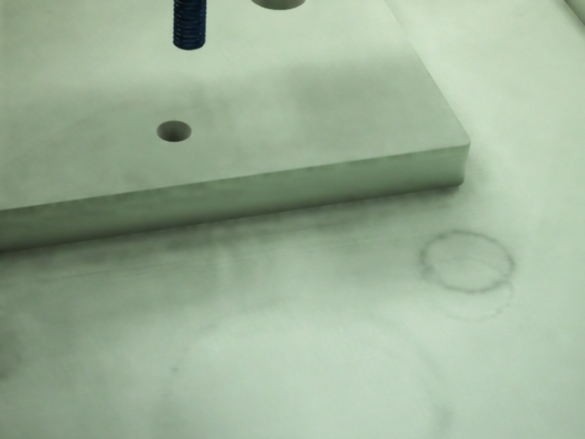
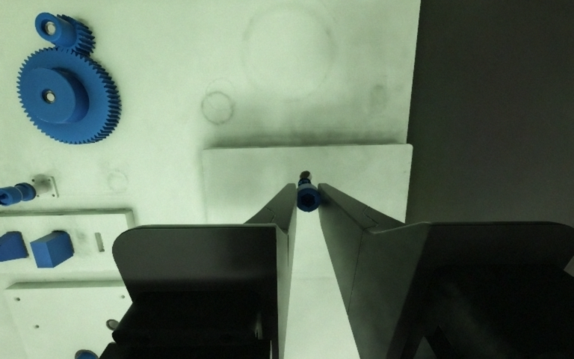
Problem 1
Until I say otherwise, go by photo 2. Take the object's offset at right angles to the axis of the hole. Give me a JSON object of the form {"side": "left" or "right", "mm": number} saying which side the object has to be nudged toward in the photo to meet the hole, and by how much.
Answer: {"side": "right", "mm": 3.3}
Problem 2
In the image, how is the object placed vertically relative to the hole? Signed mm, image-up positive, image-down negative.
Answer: +2.1 mm
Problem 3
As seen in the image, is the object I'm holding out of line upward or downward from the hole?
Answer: upward
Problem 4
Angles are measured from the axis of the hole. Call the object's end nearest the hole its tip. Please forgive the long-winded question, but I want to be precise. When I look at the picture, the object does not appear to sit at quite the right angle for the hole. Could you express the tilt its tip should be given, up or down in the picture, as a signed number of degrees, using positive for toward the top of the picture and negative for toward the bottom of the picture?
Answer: -2°
